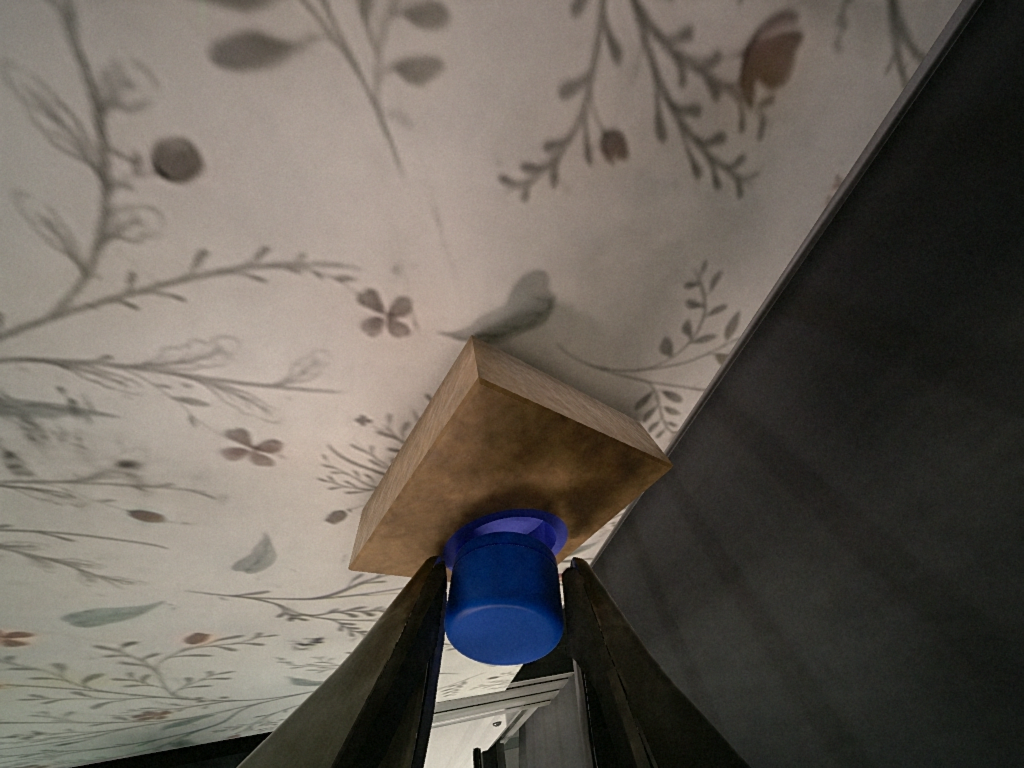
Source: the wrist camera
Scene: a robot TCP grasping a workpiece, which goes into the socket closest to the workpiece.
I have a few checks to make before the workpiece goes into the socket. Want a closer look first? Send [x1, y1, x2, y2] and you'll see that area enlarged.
[390, 490, 590, 690]
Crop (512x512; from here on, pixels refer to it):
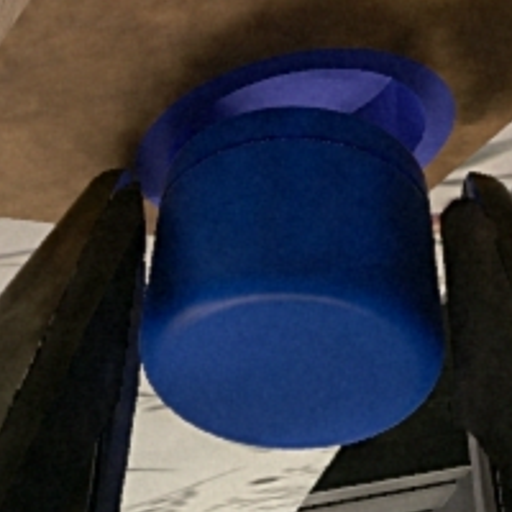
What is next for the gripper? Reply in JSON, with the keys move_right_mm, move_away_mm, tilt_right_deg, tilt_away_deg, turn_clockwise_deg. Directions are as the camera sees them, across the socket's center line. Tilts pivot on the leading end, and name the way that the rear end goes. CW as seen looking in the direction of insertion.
{"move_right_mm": 1.4, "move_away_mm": 1.7, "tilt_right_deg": 10, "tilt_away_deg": 11, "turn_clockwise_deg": 0}
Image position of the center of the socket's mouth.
[299, 148]
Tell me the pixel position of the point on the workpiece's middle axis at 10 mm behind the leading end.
[293, 291]
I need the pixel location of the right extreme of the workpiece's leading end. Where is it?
[428, 189]
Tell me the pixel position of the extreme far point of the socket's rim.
[309, 210]
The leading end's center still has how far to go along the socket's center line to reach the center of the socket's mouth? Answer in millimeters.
6.4 mm
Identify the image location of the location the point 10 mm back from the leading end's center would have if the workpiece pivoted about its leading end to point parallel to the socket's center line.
[311, 298]
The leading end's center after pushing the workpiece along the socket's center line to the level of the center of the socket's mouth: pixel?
[287, 143]
